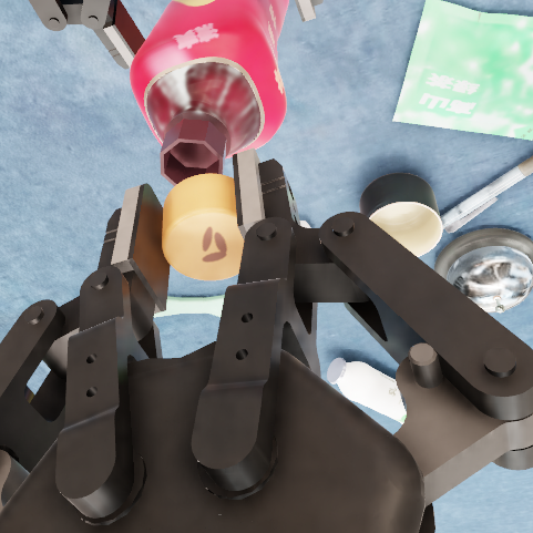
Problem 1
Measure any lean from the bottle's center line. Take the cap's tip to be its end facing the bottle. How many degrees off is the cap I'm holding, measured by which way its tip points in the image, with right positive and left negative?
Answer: -7.4°
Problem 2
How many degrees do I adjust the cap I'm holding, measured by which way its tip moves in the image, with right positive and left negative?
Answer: 7.4°
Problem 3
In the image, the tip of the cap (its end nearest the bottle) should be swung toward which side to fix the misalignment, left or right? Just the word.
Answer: right
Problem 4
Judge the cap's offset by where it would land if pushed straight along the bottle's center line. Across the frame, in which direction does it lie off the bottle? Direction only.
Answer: right
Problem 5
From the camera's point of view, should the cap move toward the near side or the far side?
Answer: Toward the far side.
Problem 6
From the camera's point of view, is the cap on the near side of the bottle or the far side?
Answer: The near side.
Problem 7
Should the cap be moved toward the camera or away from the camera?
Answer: away from the camera
